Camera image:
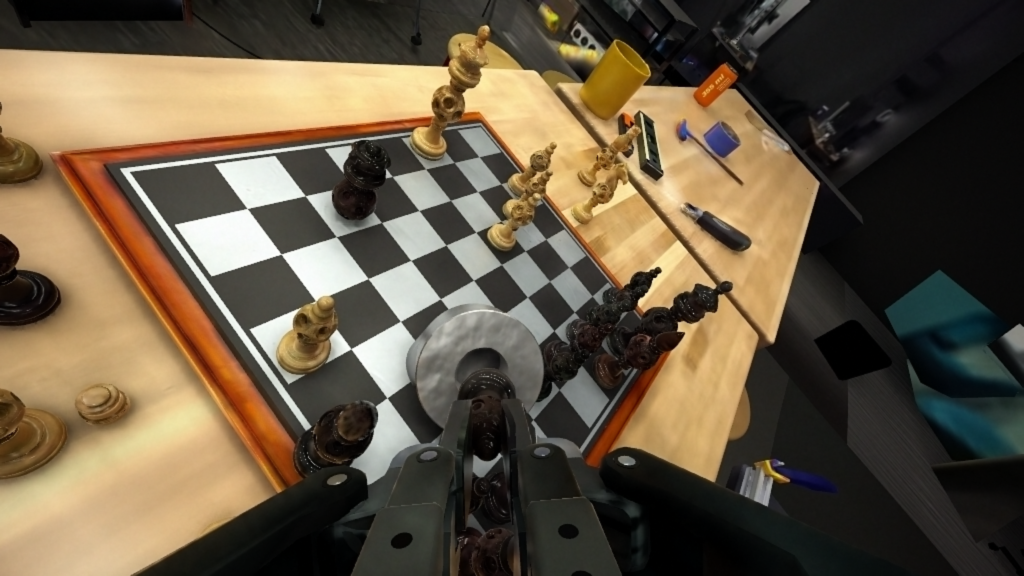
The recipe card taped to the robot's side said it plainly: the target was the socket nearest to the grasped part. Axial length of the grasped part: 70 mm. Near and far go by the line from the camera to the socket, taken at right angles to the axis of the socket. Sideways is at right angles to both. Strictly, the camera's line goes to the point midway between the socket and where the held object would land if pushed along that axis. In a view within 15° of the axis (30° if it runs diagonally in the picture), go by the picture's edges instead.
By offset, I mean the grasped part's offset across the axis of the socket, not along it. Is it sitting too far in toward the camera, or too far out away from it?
Too far out away from it

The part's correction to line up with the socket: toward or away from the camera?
Toward

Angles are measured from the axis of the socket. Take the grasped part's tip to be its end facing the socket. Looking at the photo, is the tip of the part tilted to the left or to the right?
To the right.

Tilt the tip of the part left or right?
Left

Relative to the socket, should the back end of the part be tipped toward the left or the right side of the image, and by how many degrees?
Toward the right side, 5.8 degrees

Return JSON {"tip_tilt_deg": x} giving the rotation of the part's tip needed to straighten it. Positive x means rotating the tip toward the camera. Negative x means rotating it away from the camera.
{"tip_tilt_deg": 9.0}

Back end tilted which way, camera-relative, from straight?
Toward the camera.

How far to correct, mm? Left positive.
-3.2 mm
